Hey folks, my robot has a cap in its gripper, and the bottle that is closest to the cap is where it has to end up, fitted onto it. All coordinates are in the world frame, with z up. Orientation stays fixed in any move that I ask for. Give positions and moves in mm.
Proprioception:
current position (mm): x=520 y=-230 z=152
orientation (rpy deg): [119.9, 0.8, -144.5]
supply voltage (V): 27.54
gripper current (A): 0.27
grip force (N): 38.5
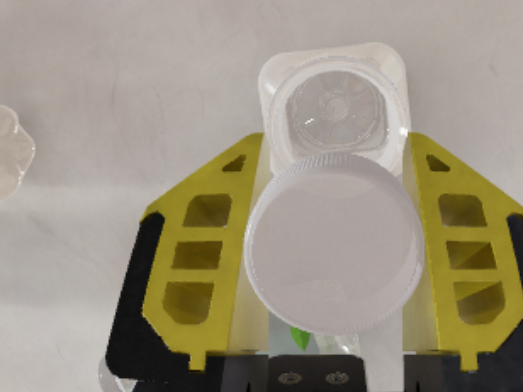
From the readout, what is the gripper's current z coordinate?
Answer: 152

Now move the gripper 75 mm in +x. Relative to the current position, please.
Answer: x=75 y=0 z=0
